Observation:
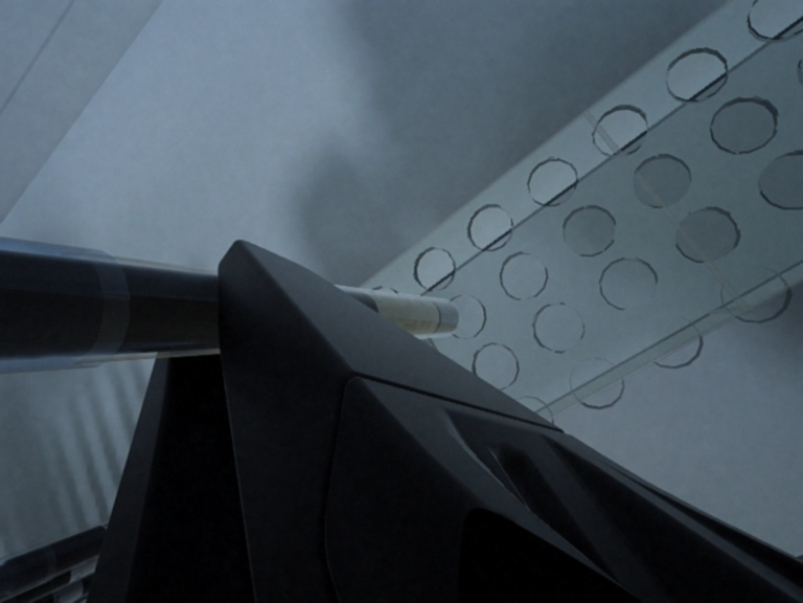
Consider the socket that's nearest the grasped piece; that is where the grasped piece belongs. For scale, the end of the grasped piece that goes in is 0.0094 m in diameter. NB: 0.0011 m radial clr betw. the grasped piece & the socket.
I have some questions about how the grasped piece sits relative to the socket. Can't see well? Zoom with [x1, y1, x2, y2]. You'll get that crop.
[370, 220, 540, 390]
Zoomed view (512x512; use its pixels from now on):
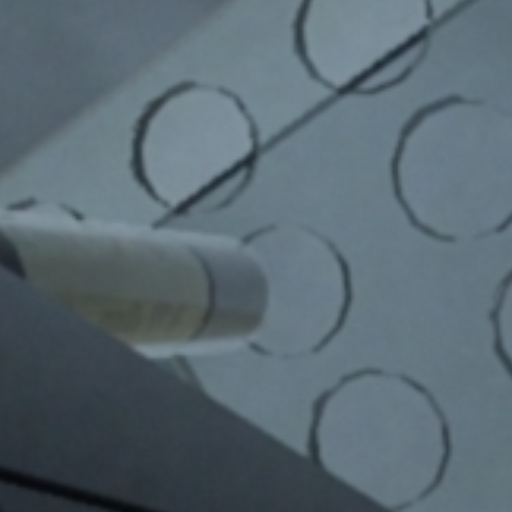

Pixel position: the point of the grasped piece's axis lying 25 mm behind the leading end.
[85, 291]

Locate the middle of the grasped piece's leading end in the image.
[220, 294]

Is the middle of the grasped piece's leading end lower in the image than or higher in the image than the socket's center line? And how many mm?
Lower, 0.4 mm

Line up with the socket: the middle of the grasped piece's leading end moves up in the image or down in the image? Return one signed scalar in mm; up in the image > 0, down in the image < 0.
0.4

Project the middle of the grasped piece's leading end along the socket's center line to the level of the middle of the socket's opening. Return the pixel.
[263, 294]

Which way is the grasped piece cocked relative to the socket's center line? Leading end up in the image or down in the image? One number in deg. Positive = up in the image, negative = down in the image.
-1

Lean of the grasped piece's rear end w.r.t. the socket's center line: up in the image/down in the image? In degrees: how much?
Up, 1°

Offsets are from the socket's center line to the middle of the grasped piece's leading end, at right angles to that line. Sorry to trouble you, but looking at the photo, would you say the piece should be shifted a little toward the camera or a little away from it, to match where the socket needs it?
toward

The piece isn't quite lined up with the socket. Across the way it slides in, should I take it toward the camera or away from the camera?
toward

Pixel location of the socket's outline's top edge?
[281, 224]

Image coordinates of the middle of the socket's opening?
[281, 290]

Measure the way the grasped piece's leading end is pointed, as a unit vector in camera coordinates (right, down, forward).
[0.44, 0.04, 0.90]

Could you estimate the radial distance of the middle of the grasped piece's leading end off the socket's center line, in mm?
1.7 mm
